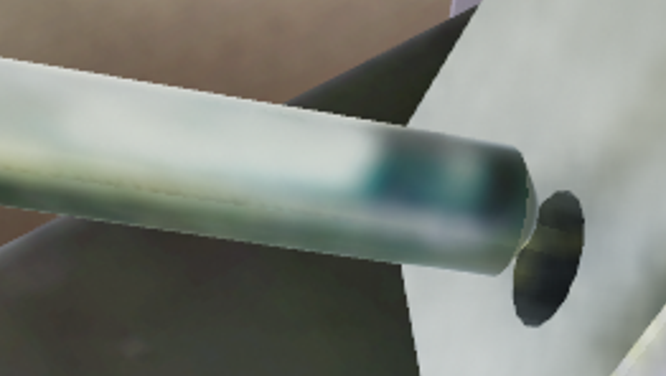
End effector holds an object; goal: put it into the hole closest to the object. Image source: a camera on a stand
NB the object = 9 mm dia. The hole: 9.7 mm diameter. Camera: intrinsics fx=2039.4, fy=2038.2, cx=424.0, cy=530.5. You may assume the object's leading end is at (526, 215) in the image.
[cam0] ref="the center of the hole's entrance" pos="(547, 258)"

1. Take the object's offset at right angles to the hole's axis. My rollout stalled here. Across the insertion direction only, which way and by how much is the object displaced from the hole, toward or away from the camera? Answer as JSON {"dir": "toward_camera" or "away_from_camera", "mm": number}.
{"dir": "away_from_camera", "mm": 1.1}
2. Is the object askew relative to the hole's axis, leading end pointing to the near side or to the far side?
near side
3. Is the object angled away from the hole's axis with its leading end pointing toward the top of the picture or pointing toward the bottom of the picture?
up
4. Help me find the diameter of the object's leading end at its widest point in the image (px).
115 px
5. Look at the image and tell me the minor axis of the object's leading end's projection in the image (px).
43 px
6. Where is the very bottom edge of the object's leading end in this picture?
(516, 271)
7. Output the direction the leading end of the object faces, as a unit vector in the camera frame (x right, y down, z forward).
[0.93, 0.09, 0.36]
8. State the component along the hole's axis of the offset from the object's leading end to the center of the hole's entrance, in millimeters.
1.9 mm
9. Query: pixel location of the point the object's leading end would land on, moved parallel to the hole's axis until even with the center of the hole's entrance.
(550, 222)
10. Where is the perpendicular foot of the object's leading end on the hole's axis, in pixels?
(523, 252)
